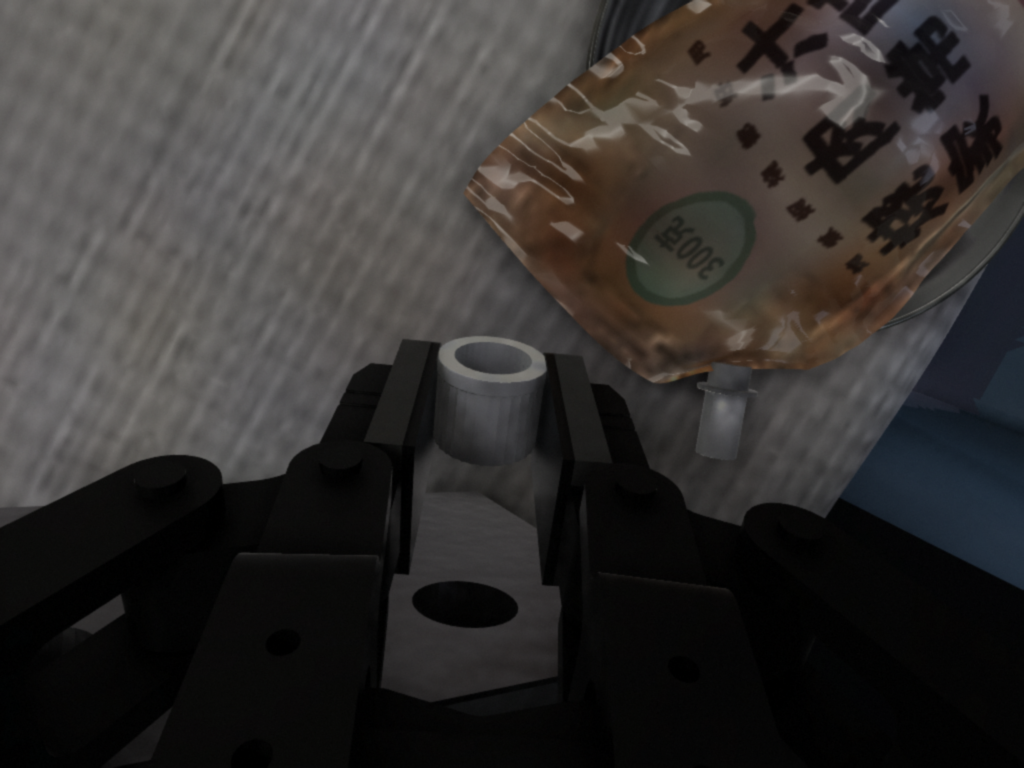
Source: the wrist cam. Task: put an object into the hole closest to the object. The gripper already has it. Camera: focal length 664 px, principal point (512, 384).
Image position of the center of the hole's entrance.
(465, 602)
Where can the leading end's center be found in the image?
(484, 439)
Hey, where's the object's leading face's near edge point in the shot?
(481, 467)
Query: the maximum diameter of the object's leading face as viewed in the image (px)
103 px
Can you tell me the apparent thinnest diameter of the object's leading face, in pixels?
53 px
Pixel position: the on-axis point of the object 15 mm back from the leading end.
(492, 365)
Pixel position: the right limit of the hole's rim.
(518, 608)
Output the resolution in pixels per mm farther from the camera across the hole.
2.3
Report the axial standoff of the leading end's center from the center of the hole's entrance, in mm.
31.2 mm
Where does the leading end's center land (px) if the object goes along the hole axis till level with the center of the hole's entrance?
(465, 602)
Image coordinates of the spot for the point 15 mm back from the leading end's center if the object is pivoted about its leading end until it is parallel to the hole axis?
(493, 358)
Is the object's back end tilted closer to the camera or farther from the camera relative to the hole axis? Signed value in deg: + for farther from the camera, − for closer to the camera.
-20
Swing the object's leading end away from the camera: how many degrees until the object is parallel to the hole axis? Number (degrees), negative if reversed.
-20
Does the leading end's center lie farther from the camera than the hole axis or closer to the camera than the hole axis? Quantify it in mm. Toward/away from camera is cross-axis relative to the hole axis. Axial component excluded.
0.0 mm
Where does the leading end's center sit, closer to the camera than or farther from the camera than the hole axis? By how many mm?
0.0 mm
